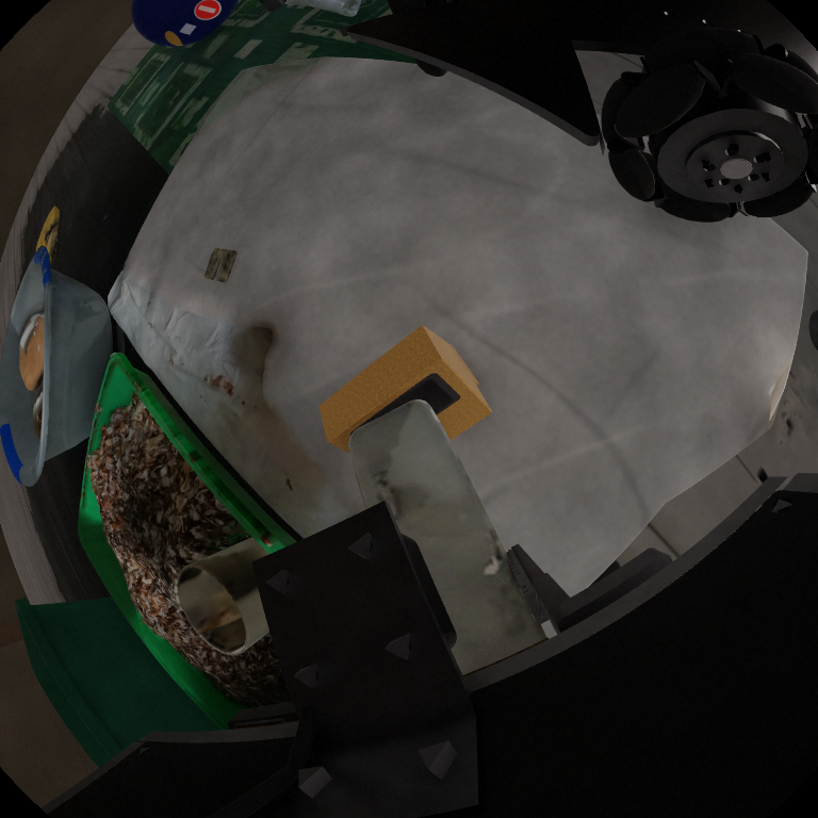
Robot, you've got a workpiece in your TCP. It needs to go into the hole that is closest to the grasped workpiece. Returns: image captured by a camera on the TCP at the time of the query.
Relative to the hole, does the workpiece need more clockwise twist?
No.
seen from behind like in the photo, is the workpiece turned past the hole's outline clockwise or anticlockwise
clockwise
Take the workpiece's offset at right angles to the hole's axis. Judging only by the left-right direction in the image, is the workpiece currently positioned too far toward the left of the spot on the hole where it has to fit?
Yes
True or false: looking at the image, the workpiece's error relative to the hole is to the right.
False
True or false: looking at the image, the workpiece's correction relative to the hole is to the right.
True
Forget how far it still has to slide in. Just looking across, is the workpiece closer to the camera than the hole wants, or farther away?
closer
